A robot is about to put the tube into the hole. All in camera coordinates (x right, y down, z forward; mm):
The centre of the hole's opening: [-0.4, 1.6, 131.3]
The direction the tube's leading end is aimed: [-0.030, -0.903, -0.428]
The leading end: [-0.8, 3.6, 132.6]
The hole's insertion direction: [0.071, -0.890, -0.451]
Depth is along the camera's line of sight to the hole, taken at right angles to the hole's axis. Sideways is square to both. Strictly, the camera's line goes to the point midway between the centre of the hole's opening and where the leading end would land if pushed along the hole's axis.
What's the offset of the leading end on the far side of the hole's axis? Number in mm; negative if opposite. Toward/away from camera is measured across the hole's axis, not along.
0.2
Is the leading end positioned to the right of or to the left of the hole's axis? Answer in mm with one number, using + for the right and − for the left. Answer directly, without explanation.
-0.2
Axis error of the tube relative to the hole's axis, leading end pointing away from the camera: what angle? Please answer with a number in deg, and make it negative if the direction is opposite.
1
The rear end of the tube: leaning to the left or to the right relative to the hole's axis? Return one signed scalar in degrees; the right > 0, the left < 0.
6
